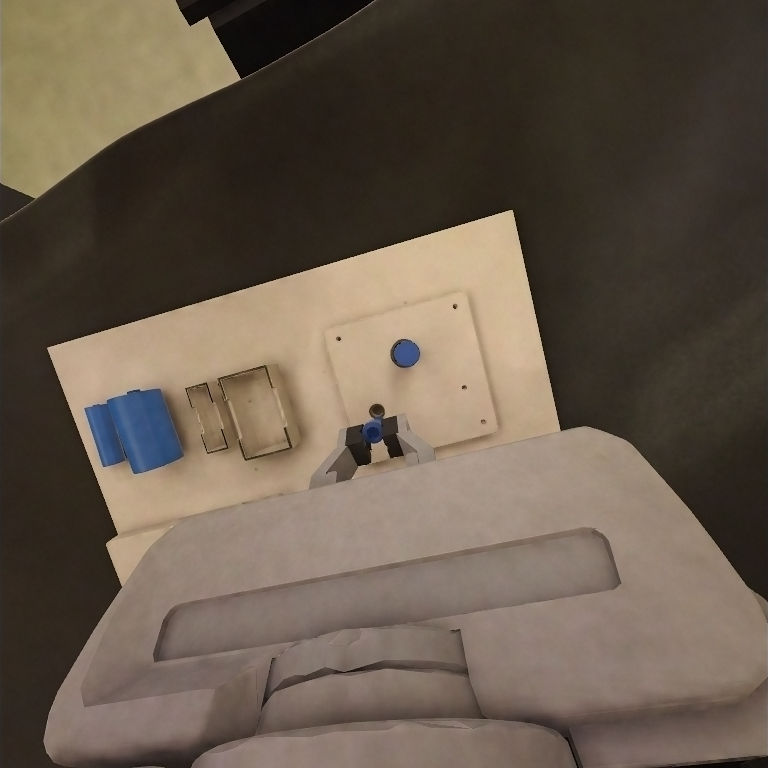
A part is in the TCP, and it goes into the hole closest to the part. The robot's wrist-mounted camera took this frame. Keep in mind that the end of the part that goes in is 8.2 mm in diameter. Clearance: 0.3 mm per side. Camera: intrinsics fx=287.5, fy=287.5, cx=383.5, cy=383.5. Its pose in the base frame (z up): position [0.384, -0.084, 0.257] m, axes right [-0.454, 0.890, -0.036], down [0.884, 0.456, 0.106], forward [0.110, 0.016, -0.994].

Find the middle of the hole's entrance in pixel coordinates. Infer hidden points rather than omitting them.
(377, 411)
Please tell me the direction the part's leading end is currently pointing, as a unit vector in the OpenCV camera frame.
[0.11, -0.08, 0.99]
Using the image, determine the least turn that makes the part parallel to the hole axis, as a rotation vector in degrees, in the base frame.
[-4, -1, 0]
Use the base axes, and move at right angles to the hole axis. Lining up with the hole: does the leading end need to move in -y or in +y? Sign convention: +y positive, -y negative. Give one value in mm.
-3.2
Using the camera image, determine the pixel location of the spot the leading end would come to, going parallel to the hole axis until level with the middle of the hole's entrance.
(381, 412)
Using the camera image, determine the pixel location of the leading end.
(379, 422)
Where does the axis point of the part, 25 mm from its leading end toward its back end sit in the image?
(373, 431)
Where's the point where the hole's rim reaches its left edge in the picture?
(371, 411)
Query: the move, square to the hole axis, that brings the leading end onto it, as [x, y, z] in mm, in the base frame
[0.8, -3.2, 0.0]
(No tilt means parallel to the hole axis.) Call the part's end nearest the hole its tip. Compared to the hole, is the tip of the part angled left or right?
Right.
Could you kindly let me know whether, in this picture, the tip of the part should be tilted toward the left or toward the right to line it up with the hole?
The tip should be tilted toward the left.
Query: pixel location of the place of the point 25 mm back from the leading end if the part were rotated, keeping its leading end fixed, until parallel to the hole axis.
(376, 432)
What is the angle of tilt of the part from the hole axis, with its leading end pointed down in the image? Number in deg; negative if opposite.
1
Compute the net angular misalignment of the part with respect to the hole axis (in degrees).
5°
